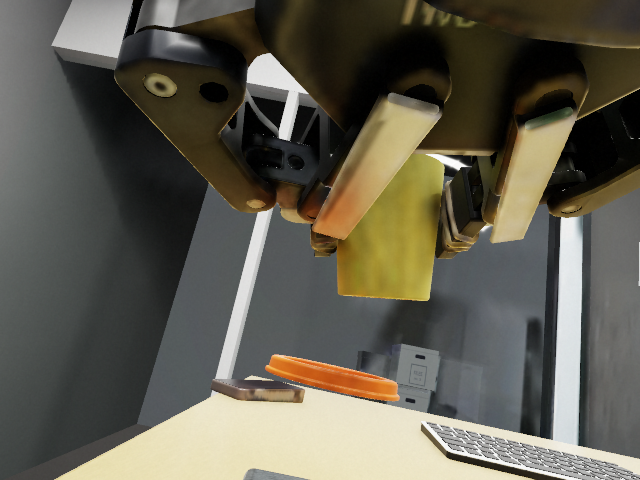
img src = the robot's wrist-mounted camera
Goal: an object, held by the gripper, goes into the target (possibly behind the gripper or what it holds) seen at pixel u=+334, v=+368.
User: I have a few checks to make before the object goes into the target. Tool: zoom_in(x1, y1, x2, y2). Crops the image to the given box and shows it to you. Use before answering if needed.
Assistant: zoom_in(210, 110, 570, 470)
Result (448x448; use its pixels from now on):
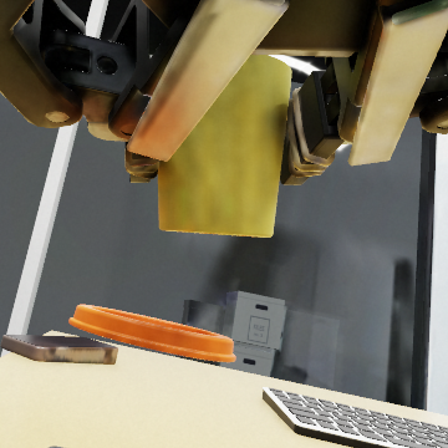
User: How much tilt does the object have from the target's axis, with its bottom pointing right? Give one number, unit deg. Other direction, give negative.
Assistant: +7
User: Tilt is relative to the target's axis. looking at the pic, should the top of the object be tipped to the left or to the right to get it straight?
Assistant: right
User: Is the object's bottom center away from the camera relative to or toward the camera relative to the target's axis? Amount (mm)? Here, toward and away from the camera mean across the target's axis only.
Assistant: Unclear from this view: somewhere between 11.0 mm toward and 16.0 mm away. A closer look or another angle would help.
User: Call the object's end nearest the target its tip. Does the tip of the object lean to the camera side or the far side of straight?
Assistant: It leans to the far side, by 7°.
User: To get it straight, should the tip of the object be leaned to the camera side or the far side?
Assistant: Lean it 7° to the camera side.
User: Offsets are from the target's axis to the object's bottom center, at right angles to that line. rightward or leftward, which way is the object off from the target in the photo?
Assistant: rightward
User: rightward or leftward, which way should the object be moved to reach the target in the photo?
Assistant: leftward
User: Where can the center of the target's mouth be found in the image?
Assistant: [154, 321]
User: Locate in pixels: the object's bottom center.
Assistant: [214, 233]
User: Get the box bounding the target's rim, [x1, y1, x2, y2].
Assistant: [93, 308, 217, 335]
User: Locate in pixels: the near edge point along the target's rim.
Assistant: [151, 324]
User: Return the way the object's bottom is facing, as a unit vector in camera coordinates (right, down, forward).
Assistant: [-0.07, 0.99, -0.14]
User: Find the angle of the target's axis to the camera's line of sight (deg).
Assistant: 88
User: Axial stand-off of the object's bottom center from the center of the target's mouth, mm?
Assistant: 30.5 mm
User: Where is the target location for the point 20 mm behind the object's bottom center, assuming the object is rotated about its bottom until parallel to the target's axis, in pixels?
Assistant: [224, 174]
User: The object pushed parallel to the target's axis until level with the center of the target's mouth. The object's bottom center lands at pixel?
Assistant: [198, 331]
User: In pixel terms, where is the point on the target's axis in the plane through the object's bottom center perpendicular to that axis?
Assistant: [172, 226]
